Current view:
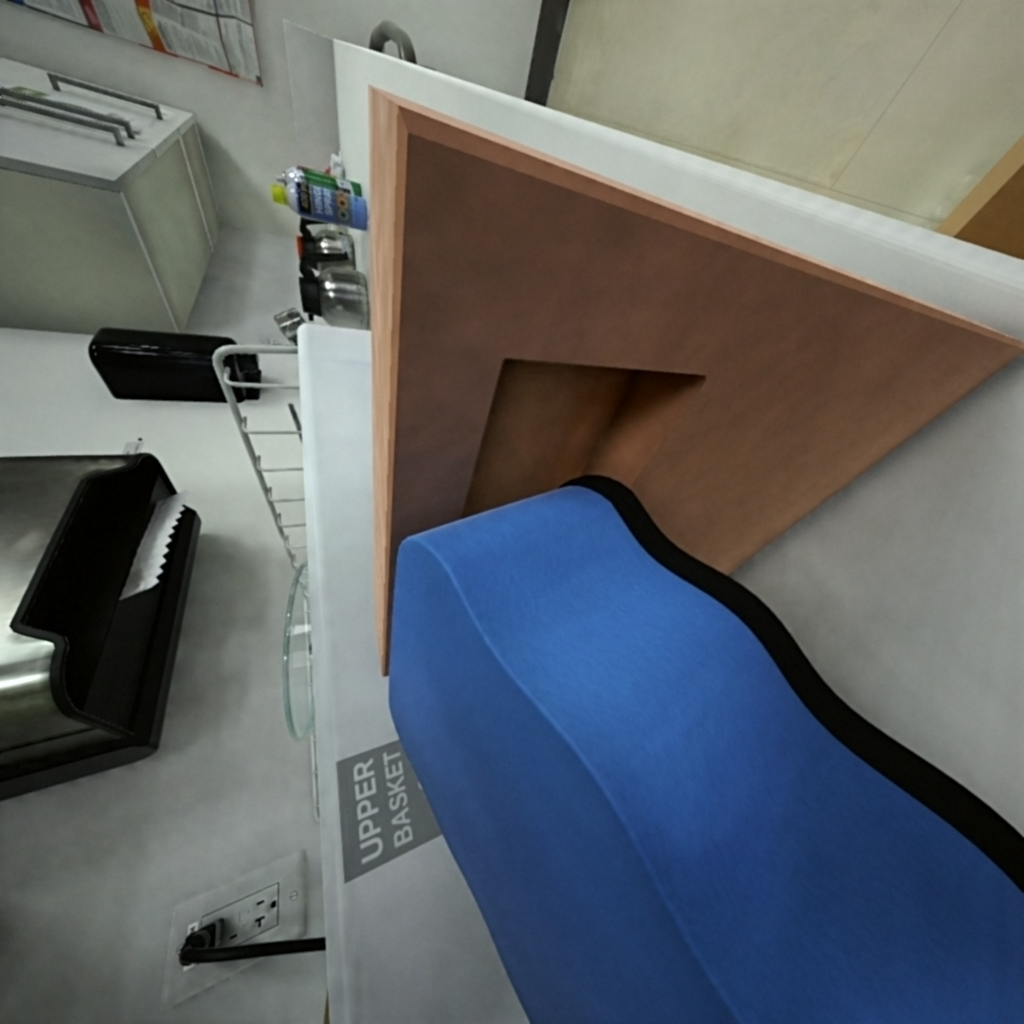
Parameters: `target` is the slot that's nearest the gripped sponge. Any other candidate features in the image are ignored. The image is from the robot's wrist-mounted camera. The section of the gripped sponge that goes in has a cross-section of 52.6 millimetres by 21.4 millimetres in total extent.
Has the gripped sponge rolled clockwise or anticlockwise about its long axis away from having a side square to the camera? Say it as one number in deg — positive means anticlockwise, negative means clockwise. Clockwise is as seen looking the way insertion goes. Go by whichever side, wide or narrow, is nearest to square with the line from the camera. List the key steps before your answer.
Across its leading end, its midline runs from [388, 648] to [517, 580]
Square to the camera, that would run from [394, 658] to [520, 567]
So it's rolled about 23° clockwise
Answer: -23
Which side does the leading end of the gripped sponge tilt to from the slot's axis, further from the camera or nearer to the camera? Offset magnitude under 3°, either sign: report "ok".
nearer
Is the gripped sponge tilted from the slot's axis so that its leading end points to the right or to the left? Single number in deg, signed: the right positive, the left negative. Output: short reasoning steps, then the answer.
Leading end at [461, 610]
30 mm back along its center line: [613, 839]
If it were straight, that would be at [543, 897]
The difference has a component of 84.1 px to the right
At about 10.25 px/mm, that's 84.1 / 10.25 = 8.2 mm
Its tail end leans asin(8.2 / 30) = 16° that way, so its leading end points to the left
Answer: -16
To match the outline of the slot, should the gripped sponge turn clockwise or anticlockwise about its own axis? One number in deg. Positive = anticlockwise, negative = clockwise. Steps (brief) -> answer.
Across its leading end, its midline runs from [388, 648] to [517, 580]
Matched to the slot, that would run from [388, 648] to [518, 580]
So it's rolled about 1° clockwise
Answer: +1
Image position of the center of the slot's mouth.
[532, 538]
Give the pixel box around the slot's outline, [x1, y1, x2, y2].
[430, 354, 709, 633]
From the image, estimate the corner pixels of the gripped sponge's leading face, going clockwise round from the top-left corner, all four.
[393, 525], [569, 469], [488, 644], [386, 707]
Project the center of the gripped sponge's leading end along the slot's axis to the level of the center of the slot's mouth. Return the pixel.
[449, 570]
